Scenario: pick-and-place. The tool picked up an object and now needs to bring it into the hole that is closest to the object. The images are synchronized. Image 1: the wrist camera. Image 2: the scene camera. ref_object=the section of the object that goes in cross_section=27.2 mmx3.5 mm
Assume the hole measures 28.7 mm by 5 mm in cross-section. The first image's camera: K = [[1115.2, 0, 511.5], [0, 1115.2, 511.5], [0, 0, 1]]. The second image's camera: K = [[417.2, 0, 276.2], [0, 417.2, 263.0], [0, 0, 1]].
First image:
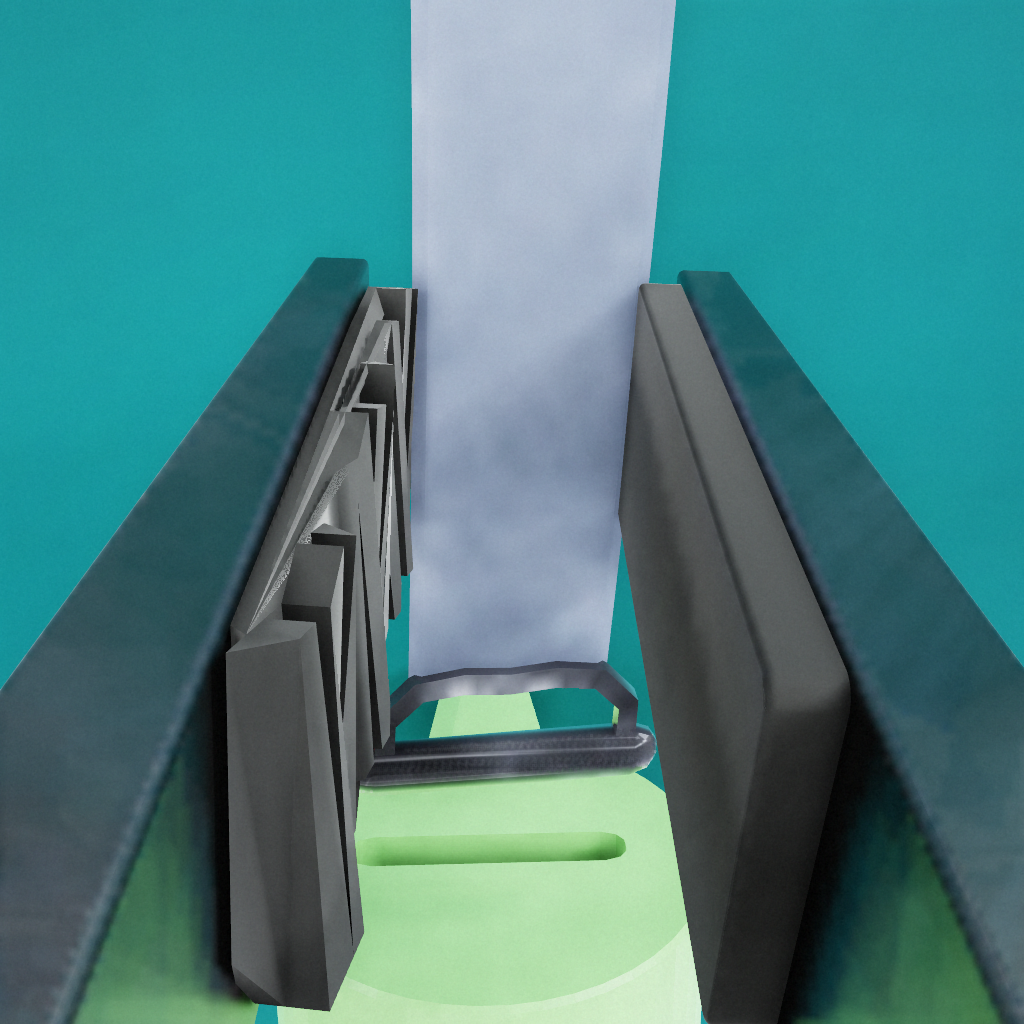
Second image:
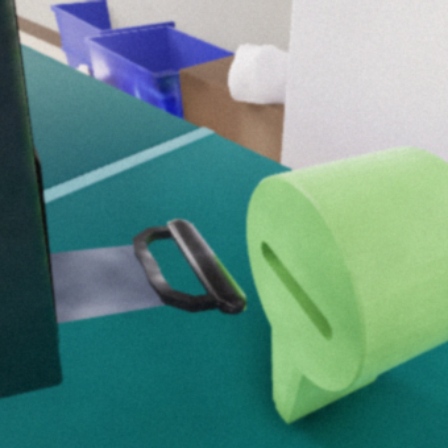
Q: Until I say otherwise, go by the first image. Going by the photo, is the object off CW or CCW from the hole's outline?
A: It's off 4° CCW.
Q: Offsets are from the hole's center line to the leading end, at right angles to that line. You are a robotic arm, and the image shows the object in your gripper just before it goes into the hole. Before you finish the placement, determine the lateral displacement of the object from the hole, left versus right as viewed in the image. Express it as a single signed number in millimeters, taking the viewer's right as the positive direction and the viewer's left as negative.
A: +1.5 mm
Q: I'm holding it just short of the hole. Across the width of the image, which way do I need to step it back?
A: To the left.
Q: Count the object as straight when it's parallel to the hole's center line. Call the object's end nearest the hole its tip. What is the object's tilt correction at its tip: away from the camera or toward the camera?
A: The tip needs 10° toward the camera.
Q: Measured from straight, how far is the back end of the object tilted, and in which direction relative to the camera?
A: 10°, toward the camera
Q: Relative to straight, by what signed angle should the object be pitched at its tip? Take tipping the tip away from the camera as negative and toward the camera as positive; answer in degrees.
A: +10°
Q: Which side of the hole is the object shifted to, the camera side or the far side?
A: The camera side, 12.2 mm.
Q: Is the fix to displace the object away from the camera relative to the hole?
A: Yes
